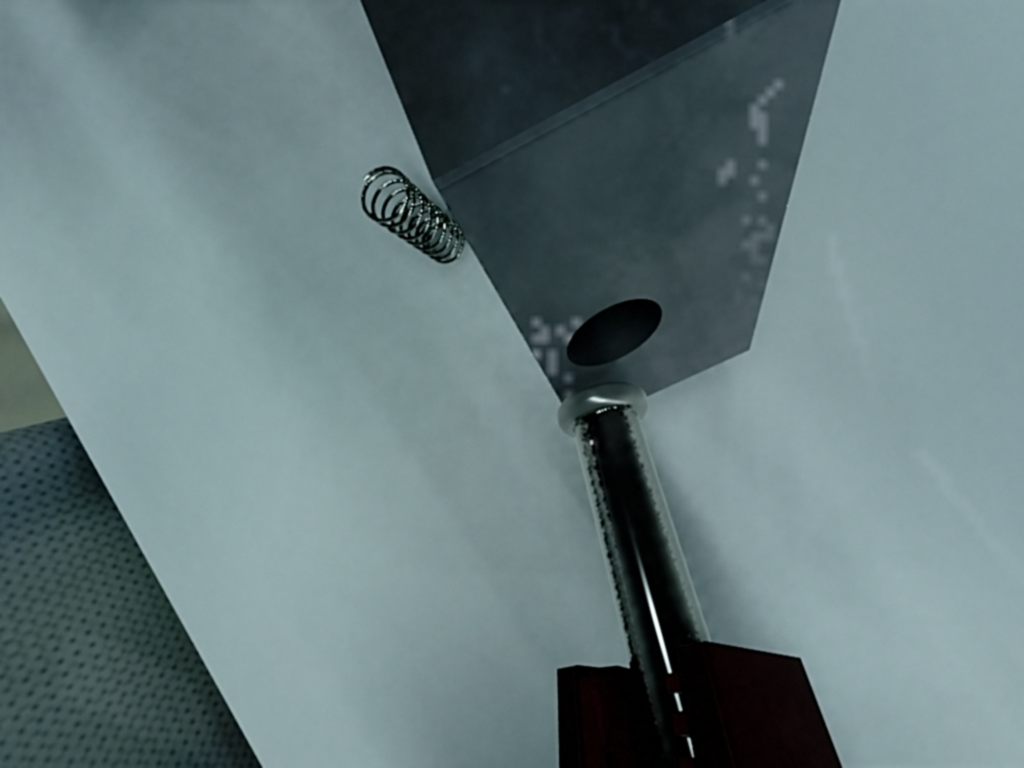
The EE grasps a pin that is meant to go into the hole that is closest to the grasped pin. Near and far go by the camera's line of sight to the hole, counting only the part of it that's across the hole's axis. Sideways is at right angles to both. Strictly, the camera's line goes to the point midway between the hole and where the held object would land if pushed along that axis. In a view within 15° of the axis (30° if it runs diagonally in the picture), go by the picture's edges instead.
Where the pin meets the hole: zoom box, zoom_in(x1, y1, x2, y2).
zoom_in(400, 248, 920, 768)
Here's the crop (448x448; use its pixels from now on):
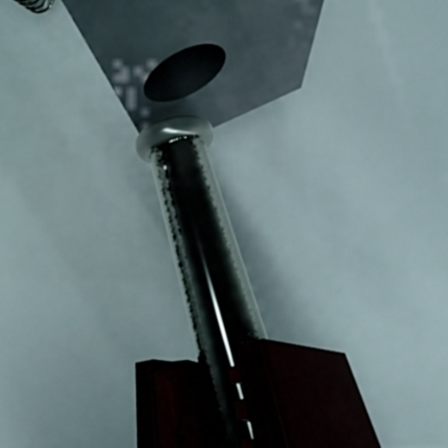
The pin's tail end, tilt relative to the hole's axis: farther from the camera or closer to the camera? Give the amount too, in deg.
4° closer
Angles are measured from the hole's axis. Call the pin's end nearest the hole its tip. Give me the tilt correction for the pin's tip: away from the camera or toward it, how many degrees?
Toward the camera, 4°
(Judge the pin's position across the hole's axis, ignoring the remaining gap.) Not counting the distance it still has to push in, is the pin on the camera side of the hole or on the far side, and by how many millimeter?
On the far side, 7.3 mm.
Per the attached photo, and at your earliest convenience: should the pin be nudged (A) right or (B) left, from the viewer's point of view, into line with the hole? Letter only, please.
A
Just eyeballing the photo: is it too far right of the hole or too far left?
It's too far left.
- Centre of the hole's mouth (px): (184, 75)
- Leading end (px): (172, 134)
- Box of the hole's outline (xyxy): [143, 43, 225, 101]
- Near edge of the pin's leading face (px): (162, 117)
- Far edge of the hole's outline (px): (192, 93)
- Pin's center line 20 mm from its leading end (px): (197, 225)
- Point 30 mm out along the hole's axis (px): (260, 210)
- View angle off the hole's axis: 61°
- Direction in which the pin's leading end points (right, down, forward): [-0.15, -0.84, 0.51]
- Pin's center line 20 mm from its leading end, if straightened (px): (215, 221)
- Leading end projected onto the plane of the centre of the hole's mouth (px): (158, 106)
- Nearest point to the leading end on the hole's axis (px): (200, 103)
